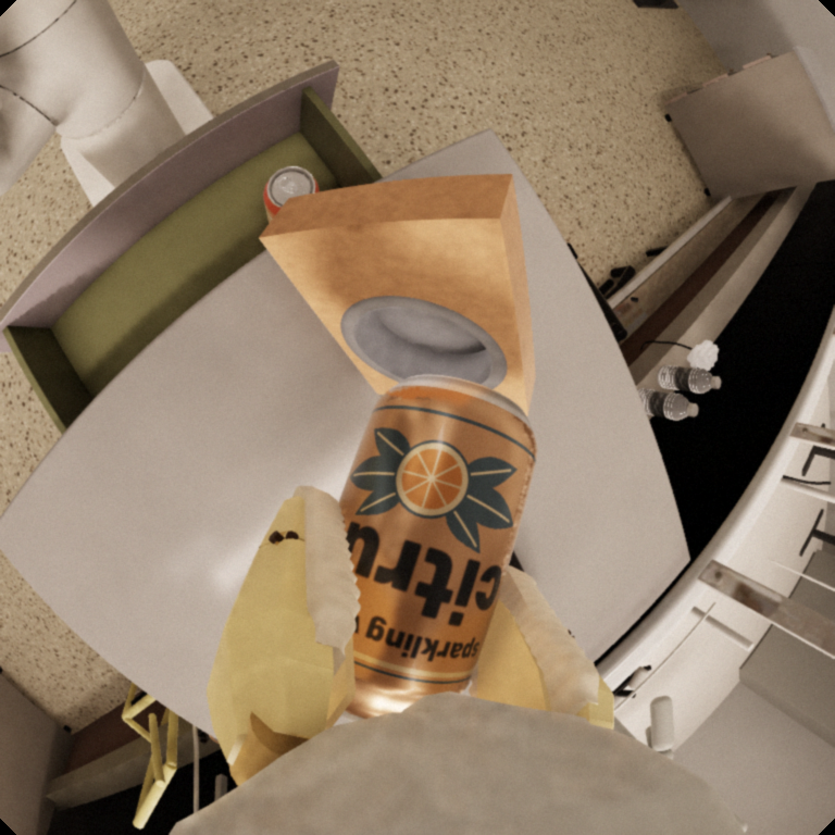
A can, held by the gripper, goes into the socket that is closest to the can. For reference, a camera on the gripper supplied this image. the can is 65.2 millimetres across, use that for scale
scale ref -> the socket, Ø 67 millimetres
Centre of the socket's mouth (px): [421, 353]
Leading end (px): [462, 406]
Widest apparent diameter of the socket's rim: 144 px
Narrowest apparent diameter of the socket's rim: 72 px
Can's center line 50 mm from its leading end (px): [424, 530]
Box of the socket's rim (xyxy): [353, 306, 492, 389]
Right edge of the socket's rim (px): [490, 375]
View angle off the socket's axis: 61°
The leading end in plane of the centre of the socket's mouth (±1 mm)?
No
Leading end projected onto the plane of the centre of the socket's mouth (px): [478, 349]
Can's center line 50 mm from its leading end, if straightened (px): [426, 530]
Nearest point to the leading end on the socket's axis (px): [403, 405]
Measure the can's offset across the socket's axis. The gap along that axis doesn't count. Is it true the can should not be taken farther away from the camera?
No
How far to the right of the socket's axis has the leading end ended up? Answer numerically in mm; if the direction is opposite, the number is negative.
23.6
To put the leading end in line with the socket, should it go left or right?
Left
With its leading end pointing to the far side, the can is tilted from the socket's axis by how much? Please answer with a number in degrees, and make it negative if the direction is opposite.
-3
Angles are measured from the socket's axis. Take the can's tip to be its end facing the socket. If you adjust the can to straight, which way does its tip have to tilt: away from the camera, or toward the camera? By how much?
Away from the camera, 3 degrees
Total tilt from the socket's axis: 3°
